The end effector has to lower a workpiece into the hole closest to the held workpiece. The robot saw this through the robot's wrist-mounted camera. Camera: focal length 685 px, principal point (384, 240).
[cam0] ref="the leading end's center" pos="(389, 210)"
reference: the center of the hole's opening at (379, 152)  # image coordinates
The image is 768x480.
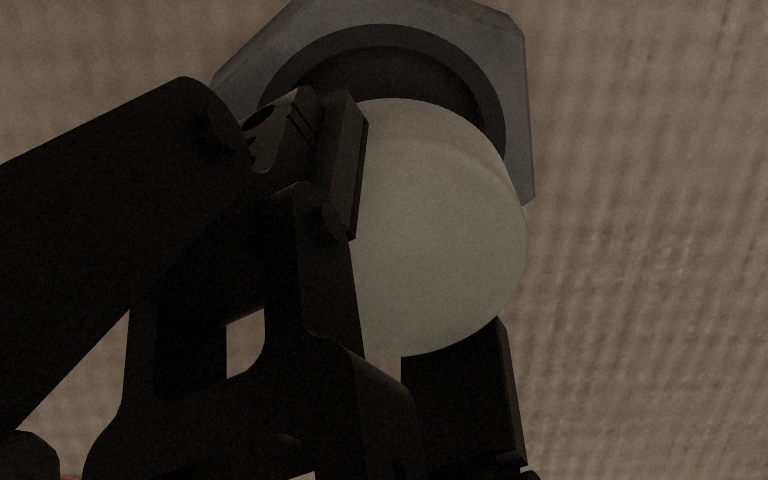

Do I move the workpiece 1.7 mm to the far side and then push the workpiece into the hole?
Yes. It's already straight, so go ahead.
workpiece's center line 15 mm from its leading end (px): (394, 252)
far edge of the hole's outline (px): (392, 241)
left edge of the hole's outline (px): (273, 166)
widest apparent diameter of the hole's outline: 216 px
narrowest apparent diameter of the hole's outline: 195 px
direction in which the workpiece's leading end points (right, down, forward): [-0.05, -0.57, 0.82]
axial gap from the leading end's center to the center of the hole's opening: 31.4 mm
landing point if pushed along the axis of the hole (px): (380, 145)
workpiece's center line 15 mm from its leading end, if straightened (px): (395, 250)
